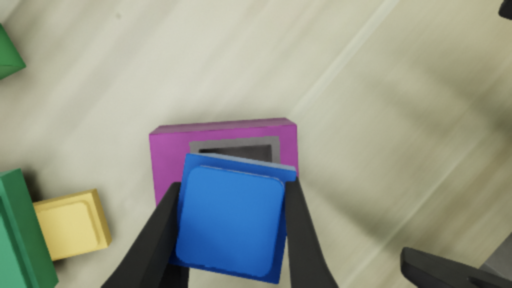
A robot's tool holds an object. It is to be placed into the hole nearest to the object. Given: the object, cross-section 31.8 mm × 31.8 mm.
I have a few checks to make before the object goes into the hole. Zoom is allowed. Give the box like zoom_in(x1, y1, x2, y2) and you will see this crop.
zoom_in(140, 48, 380, 288)
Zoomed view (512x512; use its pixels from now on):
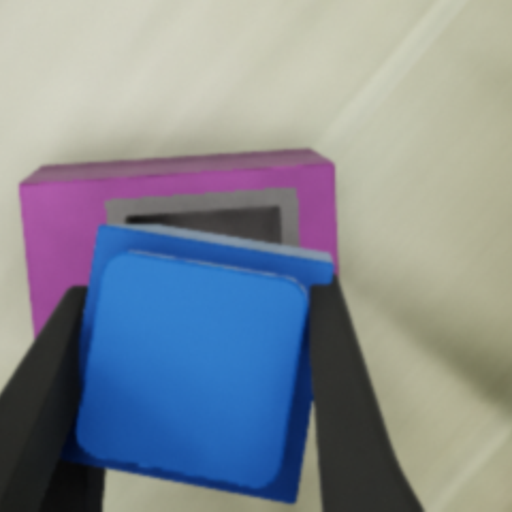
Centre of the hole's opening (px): (207, 286)
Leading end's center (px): (227, 327)
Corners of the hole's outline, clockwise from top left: (124, 216), (280, 205), (287, 353), (136, 366)
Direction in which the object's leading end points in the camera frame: [0.09, 0.02, 1.00]
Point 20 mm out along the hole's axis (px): (212, 312)
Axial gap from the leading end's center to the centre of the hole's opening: 40.2 mm
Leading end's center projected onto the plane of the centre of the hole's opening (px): (215, 272)
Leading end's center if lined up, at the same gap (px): (217, 344)

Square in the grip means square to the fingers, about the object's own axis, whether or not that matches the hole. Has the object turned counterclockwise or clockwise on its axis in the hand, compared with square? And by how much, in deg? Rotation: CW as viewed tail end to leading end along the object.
11° clockwise

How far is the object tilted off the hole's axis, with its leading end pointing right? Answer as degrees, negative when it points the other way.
10

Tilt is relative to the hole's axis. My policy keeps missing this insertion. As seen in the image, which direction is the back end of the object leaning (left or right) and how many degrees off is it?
Left, 10 degrees

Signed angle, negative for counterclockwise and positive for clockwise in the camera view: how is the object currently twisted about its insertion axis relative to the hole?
12°

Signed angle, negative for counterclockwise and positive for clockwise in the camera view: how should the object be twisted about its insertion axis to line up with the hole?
-12°

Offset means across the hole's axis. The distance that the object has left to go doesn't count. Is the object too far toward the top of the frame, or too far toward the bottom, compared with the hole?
Too far toward the top

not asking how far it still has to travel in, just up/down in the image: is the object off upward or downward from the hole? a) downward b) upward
b

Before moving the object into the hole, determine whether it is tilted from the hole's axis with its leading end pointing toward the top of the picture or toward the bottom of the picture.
Down

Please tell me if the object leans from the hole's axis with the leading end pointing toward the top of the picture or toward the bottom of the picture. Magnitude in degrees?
11° down

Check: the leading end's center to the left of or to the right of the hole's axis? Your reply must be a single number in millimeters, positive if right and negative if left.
1.8
